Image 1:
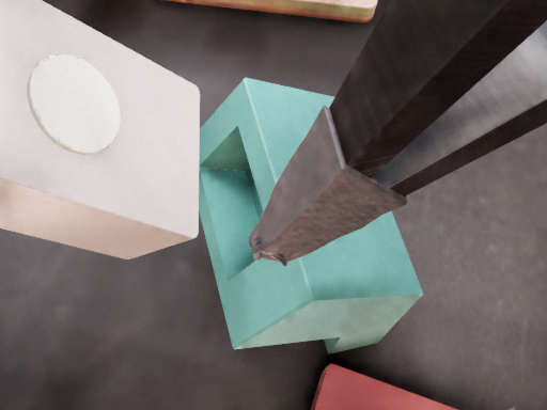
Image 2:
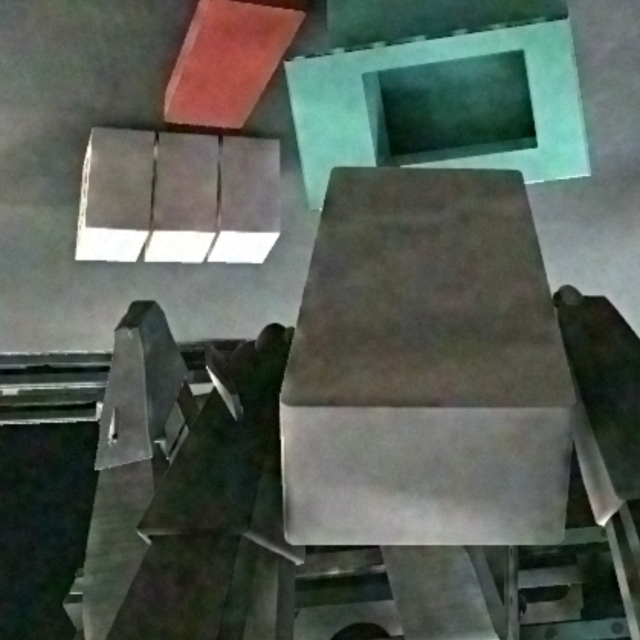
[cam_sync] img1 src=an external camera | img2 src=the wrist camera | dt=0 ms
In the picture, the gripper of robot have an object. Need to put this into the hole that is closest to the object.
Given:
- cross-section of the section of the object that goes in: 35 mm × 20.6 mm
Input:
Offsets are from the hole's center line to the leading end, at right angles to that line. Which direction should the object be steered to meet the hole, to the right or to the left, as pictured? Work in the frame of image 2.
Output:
It should be steered to the right.
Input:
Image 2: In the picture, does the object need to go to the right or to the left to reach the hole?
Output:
It needs to go to the right.
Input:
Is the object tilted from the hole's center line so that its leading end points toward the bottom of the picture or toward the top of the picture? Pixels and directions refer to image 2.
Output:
up
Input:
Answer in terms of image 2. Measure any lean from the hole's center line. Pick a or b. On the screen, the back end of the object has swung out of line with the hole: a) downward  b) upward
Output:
a
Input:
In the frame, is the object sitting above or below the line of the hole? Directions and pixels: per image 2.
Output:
Below
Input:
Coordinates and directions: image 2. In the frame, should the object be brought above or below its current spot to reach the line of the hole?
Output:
Above
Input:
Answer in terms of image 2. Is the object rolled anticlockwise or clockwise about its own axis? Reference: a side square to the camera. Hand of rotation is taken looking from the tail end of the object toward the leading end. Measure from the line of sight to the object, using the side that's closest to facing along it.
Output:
clockwise
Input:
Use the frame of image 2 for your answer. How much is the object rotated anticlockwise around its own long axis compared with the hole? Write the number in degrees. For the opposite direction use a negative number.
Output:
-11
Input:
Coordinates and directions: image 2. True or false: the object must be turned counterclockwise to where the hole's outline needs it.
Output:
True
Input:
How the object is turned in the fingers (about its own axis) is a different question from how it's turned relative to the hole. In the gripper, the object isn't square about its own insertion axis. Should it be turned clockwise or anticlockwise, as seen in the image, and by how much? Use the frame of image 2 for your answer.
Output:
anticlockwise, 10°
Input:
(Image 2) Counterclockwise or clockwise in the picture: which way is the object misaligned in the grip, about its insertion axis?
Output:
clockwise
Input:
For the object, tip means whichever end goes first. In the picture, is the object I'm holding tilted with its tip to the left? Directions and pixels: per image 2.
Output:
Yes
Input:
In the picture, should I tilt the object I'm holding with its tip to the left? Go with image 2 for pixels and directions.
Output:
No
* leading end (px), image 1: [166, 174]
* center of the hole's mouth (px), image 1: [232, 203]
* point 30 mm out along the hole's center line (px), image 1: [128, 197]
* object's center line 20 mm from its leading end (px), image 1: [88, 143]
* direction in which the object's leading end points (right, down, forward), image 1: [0.64, 0.26, 0.73]
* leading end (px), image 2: [425, 217]
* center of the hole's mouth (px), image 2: [449, 110]
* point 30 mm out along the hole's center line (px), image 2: [428, 130]
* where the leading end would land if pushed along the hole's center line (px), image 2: [445, 186]
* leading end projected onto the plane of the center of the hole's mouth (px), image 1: [270, 183]
